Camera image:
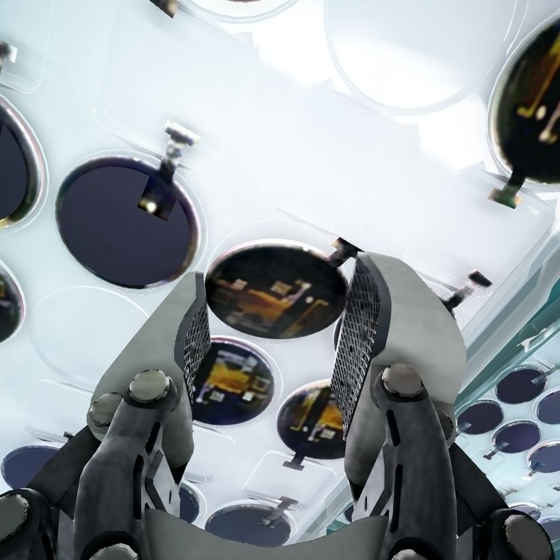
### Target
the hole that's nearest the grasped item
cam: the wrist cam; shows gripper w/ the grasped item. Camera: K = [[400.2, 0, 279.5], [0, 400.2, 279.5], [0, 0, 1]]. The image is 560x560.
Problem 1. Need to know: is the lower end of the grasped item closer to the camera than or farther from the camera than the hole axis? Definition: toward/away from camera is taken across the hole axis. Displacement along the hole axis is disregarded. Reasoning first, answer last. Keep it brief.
Leading end at [276, 291], hole at [276, 285]
Gap along the axis ≈ 9.1 mm
Pushed straight in, it lands at [277, 277]
Its miss has a component of 7.7 px closer to the camera
Scale that way ≈ 2.54 px/mm
Offset = 7.7 / 2.54 = 3.0 mm
Final answer: closer
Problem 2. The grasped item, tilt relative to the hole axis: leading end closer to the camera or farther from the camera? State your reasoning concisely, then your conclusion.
If it were straight, the grasped item would be seen about 31° from end-on
It's seen about 49° from end-on
Its tail end leans 49 - 31 = 18° farther from the camera, so its leading end points closer to the camera
Final answer: closer
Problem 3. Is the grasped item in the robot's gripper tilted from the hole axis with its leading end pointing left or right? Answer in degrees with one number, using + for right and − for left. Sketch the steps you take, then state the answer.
Leading end at [276, 291]
10 mm back along its center line: [275, 315]
If it were straight, that would be at [276, 308]
The difference has a component of 0.7 px left
At about 3.31 px/mm, that's 0.7 / 3.31 = 0.2 mm
Its tail end leans asin(0.2 / 10) = 1° that way, so its leading end points right
Final answer: 1
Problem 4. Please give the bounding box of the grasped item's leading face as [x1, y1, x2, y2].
[205, 237, 348, 332]
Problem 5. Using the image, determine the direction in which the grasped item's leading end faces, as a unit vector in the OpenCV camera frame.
[0.04, -0.73, 0.68]
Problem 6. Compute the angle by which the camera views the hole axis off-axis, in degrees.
30
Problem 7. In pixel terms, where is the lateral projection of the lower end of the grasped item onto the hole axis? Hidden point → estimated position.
[275, 299]
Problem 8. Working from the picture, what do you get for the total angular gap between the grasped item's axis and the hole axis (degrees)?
18
